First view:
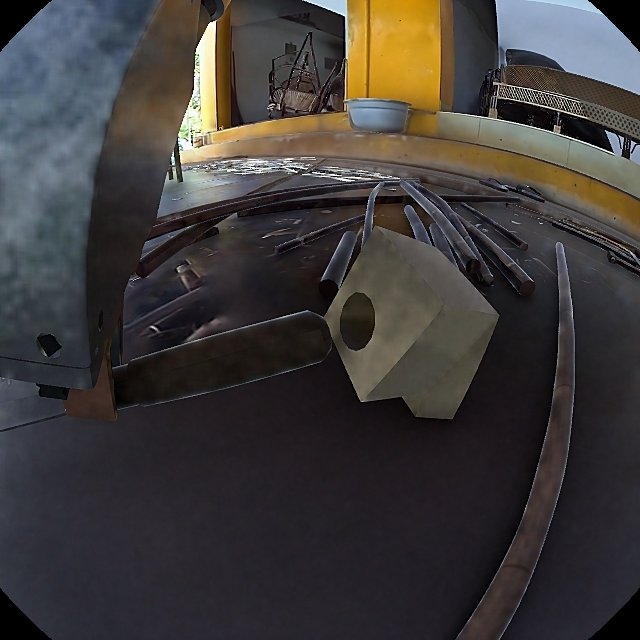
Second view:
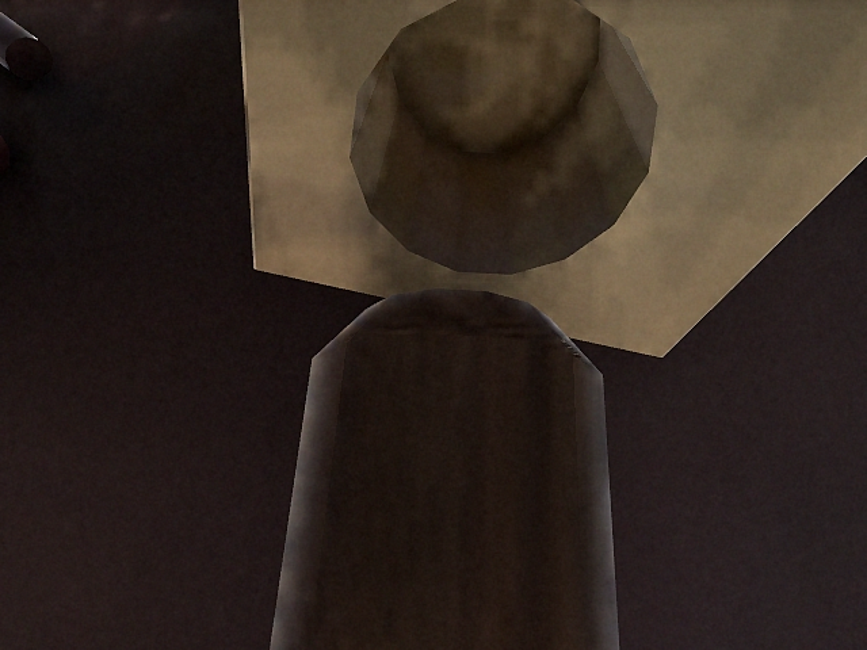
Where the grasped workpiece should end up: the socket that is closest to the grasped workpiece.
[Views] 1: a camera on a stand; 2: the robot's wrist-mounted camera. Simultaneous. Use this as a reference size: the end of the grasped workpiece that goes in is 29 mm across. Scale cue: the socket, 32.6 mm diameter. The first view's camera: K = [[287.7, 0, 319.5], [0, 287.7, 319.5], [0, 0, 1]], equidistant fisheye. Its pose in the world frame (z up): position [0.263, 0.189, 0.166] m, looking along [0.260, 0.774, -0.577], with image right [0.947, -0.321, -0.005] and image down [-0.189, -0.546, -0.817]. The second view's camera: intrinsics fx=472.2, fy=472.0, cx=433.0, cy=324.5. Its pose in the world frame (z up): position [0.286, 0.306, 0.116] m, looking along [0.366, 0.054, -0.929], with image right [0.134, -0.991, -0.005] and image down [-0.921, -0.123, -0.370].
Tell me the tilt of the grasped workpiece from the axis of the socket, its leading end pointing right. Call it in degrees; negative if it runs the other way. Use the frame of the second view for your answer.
1.3

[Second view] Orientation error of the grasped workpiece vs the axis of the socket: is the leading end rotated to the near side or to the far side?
near side

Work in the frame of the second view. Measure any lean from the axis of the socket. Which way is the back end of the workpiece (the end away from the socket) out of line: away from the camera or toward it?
Away from the camera

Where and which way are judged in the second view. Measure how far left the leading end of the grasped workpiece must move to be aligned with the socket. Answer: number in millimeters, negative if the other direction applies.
-4.4

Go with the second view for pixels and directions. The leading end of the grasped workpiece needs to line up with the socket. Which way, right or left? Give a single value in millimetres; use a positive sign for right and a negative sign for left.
4.4

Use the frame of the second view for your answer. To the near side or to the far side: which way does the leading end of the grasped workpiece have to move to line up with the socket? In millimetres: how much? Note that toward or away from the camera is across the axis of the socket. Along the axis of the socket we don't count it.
near side, 10.8 mm

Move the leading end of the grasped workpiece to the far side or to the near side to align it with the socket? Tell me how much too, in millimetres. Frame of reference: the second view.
near side, 10.8 mm
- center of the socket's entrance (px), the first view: x=356, y=321
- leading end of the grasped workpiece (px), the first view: x=324, y=333
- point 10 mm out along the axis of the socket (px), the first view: x=341, y=320
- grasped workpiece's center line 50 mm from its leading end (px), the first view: x=234, y=357
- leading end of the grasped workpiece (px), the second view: x=456, y=328
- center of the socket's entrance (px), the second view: x=497, y=164
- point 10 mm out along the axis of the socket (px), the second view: x=500, y=219
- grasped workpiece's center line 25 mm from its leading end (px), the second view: x=444, y=594
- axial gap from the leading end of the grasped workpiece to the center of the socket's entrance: 14.4 mm
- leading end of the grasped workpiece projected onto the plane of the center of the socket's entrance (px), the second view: x=459, y=243
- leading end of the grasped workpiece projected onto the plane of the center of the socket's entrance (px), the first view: x=346, y=334
